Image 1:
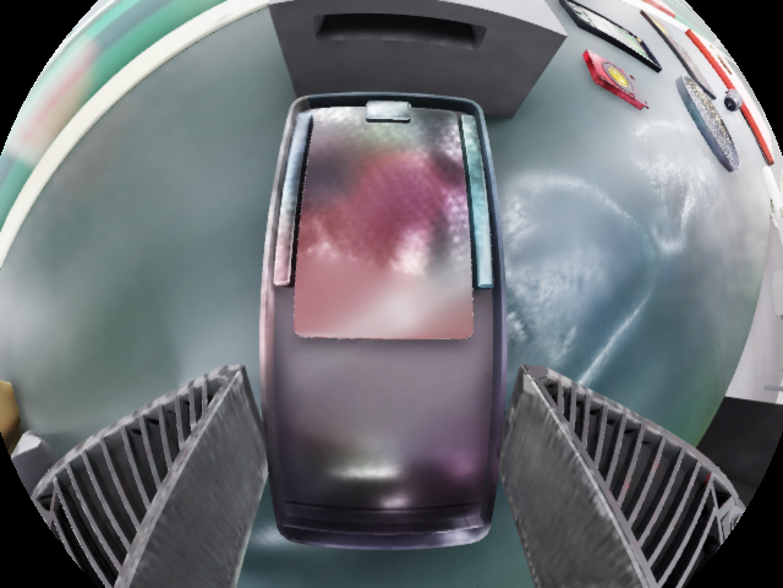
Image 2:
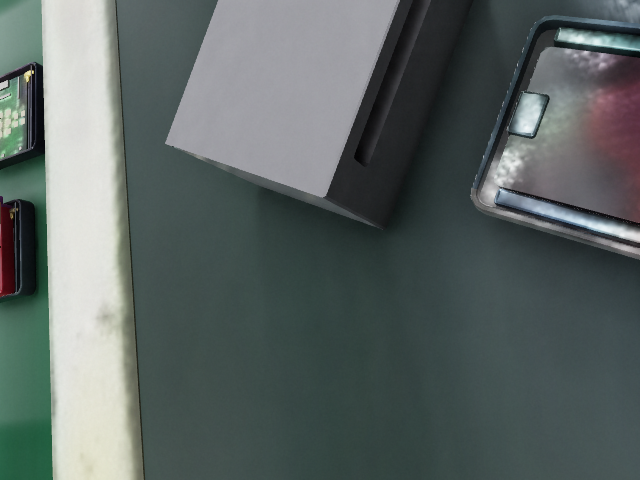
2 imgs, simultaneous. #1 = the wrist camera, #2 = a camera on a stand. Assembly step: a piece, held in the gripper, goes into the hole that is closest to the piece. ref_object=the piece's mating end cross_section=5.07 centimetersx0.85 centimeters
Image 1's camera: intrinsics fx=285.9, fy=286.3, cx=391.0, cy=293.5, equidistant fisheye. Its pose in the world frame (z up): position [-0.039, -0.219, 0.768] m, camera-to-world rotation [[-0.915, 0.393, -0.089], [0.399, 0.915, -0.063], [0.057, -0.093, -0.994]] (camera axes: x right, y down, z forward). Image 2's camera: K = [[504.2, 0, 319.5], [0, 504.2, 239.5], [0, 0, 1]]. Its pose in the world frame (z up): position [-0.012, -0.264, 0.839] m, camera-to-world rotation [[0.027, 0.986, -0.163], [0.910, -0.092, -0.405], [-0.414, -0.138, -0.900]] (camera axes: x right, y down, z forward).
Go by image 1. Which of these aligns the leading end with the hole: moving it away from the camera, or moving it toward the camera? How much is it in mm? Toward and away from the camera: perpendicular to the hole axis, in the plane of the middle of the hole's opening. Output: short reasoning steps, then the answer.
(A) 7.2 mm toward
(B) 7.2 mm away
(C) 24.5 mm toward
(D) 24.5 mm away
Image 1: leading end at (386, 101), hole at (399, 27)
Image 2: leading end at (502, 114), hole at (395, 70)
Let g be the gap along the axis, d the offset away from image 1's camera, and s the offset to the right in image 1
s ≈ -3.3 mm
In image 1 it looks 21.1 mm out along the axis: 0.52 g + 0.85 d + 0.03 s = 21.1
In image 2 it looks 28.9 mm out along the axis: 0.92 g + 0.37 d + 0.12 s = 28.9
Solving: g = 28.9 mm, d = 7.2 mm
Final answer: A
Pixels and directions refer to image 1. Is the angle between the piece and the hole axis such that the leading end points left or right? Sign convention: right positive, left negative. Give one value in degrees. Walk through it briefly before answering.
Leading end at (386, 101)
50 mm back along its center line: (382, 284)
If it were straight, that would be at (380, 285)
The difference has a component of 1.7 px right
At about 4.79 px/mm, that's 1.7 / 4.79 = 0.4 mm
Its back end leans asin(0.4 / 50) = 0° that way
Final answer: 0
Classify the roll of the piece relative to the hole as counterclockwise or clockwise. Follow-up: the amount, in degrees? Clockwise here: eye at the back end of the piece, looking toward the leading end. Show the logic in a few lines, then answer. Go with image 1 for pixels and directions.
Across its leading end, its midline runs from (300, 105) to (472, 108)
Matched to the hole, that would run from (299, 103) to (472, 110)
So it's rolled about 2° counterclockwise
Final answer: counterclockwise, 2°
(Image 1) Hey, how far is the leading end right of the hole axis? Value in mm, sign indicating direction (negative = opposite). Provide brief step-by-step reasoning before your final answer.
Leading end at (386, 101), hole at (399, 27)
Gap along the axis ≈ 29.0 mm
Pushed straight in, it lands at (388, 44)
Its miss has a component of 10.5 px left
Scale that way ≈ 3.19 px/mm
Offset = 10.5 / 3.19 = 3.3 mm
Final answer: -3.3
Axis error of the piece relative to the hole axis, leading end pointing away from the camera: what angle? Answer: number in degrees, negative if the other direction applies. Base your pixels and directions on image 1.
1
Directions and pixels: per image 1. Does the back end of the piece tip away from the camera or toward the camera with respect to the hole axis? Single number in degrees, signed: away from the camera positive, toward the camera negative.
-1
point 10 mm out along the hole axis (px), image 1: (399, 44)
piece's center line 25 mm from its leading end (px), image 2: (608, 136)
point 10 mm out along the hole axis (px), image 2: (430, 77)
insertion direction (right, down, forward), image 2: [-0.84, -0.33, 0.44]
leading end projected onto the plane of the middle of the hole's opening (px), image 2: (399, 92)
